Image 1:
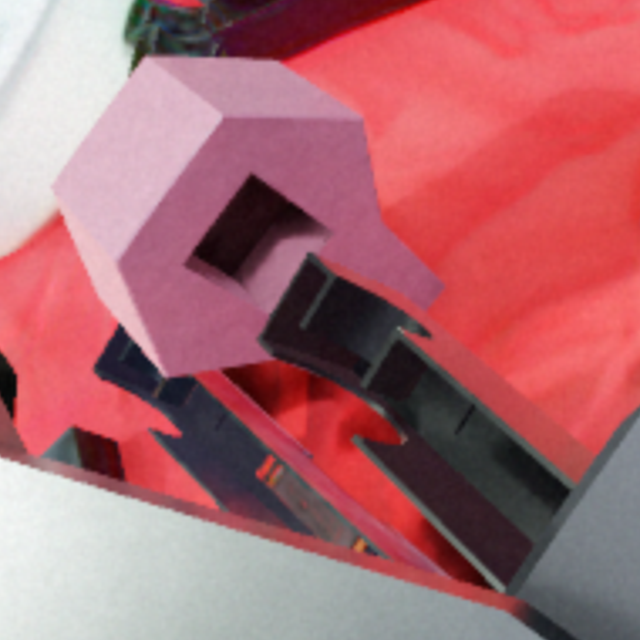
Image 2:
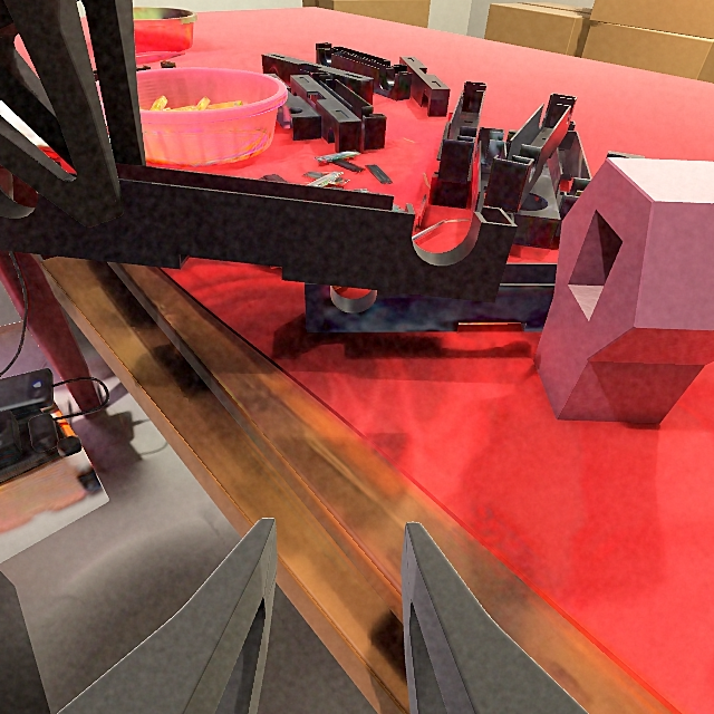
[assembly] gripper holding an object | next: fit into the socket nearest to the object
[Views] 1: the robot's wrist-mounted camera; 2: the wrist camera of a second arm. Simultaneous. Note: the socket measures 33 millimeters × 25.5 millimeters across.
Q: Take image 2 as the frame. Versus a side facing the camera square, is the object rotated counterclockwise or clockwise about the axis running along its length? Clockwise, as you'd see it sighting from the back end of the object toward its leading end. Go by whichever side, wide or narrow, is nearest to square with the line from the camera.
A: clockwise
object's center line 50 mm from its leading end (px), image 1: (459, 434)
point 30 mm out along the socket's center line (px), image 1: (325, 305)
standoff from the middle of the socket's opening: 36 mm
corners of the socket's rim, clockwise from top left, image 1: (251, 172), (334, 232), (271, 315), (182, 265)
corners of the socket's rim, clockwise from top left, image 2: (595, 208), (623, 241), (588, 321), (567, 284)
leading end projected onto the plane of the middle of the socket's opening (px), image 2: (594, 259)
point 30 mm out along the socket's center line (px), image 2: (512, 262)
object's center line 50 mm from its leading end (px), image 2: (364, 240)
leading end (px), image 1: (330, 315)
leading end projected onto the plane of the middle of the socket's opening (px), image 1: (253, 245)

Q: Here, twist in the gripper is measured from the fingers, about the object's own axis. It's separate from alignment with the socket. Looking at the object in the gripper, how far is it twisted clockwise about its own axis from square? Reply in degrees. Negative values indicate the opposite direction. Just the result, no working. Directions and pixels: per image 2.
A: -1.0

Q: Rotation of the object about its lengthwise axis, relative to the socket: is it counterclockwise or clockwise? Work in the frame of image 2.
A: counterclockwise

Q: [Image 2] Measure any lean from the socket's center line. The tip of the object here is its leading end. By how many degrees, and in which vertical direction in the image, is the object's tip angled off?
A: 4.1° down

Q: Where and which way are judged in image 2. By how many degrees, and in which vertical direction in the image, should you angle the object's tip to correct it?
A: 4.1° up
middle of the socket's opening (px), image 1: (261, 247)
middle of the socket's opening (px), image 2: (592, 265)
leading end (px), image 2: (498, 255)

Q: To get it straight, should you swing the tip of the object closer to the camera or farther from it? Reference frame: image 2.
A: closer
